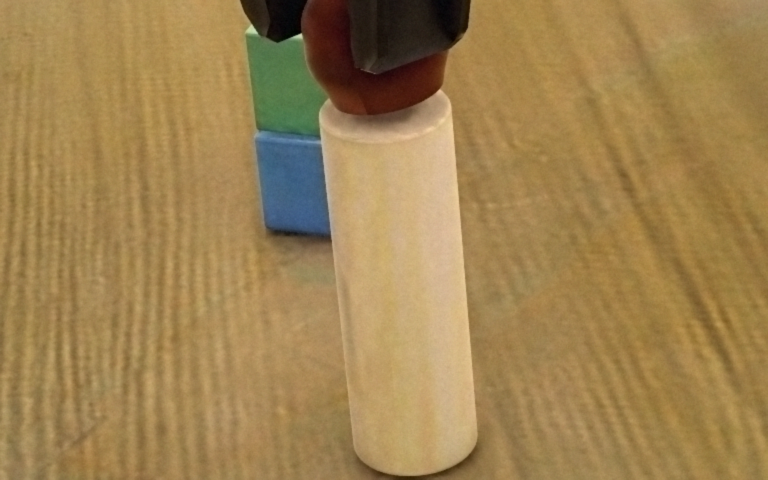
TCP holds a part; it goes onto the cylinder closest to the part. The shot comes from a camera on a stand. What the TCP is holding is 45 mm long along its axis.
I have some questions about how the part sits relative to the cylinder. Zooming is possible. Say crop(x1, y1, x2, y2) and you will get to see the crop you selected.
crop(270, 40, 500, 270)
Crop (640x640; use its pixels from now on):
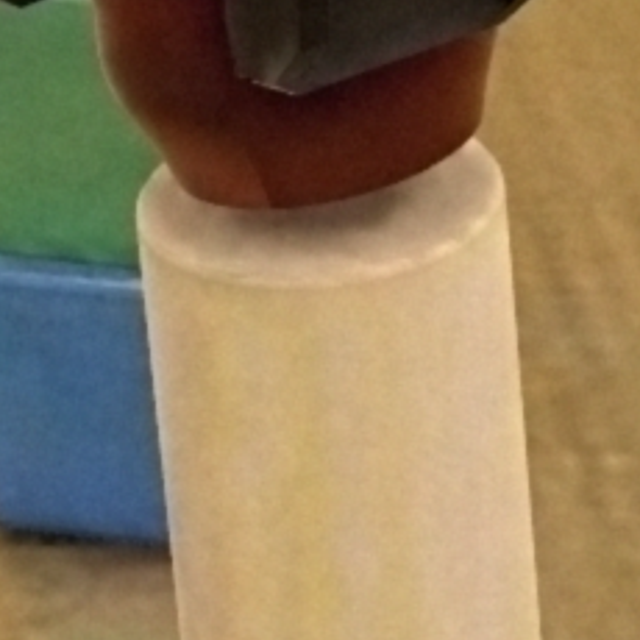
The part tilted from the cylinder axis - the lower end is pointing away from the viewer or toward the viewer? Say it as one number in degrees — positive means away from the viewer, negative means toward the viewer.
-4
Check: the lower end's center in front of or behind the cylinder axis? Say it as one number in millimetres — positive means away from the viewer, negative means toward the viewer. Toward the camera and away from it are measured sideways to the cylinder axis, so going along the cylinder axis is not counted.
1
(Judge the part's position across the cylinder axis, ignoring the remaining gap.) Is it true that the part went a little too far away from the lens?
Yes
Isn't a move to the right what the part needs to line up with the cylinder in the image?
No
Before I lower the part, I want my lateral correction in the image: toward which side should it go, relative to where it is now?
The left.
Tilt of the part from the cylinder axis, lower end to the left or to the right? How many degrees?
7° right
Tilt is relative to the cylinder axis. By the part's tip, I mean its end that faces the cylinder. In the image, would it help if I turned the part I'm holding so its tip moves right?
No
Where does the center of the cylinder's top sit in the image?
(318, 187)
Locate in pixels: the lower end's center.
(328, 138)
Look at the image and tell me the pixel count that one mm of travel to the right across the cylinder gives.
12.6
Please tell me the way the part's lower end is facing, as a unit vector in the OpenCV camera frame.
[0.21, 0.88, 0.43]
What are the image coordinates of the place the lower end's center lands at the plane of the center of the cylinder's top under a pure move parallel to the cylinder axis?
(332, 178)
